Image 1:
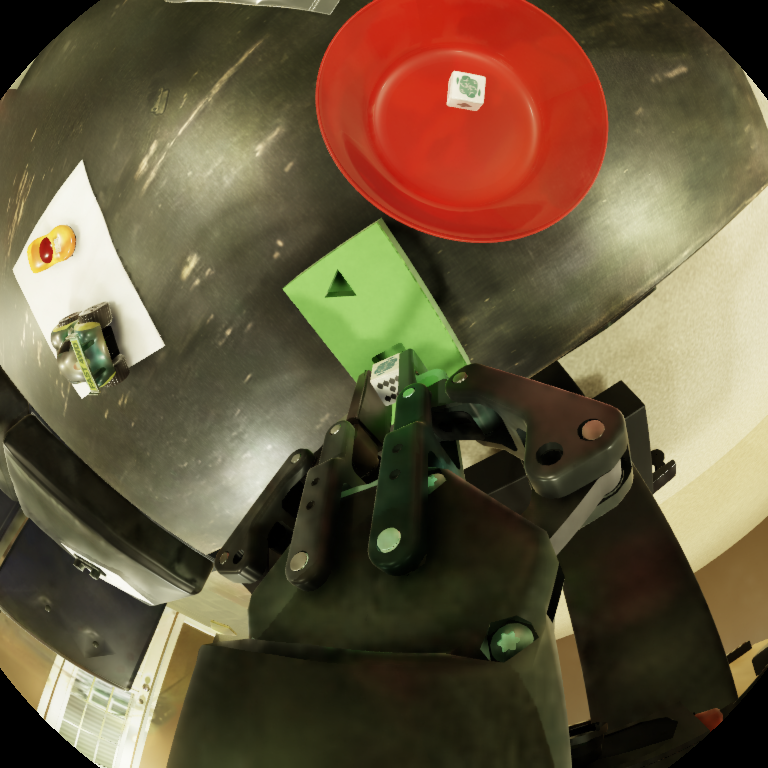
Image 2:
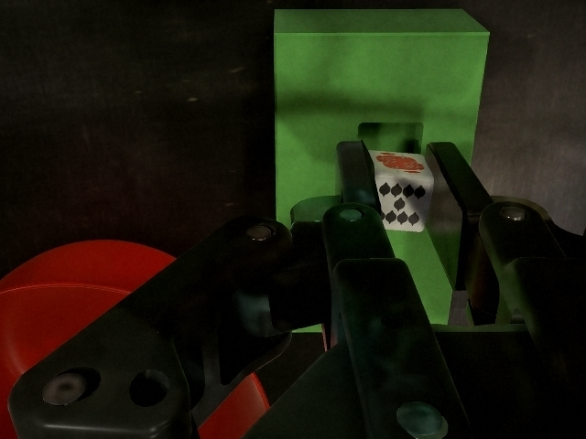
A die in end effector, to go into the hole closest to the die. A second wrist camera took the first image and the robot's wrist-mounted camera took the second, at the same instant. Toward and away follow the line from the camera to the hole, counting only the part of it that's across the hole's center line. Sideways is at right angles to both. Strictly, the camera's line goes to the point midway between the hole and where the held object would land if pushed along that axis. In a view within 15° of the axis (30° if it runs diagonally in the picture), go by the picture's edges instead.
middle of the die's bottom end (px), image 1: [393, 370]
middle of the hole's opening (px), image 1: [394, 363]
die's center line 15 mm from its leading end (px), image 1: [393, 387]
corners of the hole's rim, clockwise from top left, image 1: [370, 358], [400, 341], [419, 368], [389, 384]
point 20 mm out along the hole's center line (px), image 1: [393, 384]
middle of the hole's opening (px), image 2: [388, 152]
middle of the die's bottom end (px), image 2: [389, 177]
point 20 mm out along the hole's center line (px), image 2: [399, 183]
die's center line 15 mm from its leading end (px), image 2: [398, 202]
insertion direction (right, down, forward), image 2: [-0.02, -0.49, 0.87]
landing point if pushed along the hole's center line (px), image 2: [383, 160]
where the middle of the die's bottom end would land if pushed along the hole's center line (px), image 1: [394, 359]
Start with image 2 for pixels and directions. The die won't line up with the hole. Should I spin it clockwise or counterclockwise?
Spin it 6° counterclockwise.
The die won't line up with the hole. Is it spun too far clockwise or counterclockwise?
It's spun 6° too far clockwise.
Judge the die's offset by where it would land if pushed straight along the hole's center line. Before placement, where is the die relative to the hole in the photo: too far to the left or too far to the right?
It's too far to the left.
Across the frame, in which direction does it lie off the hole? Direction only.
left
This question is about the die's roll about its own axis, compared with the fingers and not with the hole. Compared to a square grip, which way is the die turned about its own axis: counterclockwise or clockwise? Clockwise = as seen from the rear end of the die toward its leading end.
clockwise
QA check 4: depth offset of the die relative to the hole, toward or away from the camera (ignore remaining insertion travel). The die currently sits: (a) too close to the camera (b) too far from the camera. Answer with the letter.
b
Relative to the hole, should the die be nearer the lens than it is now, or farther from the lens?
Nearer
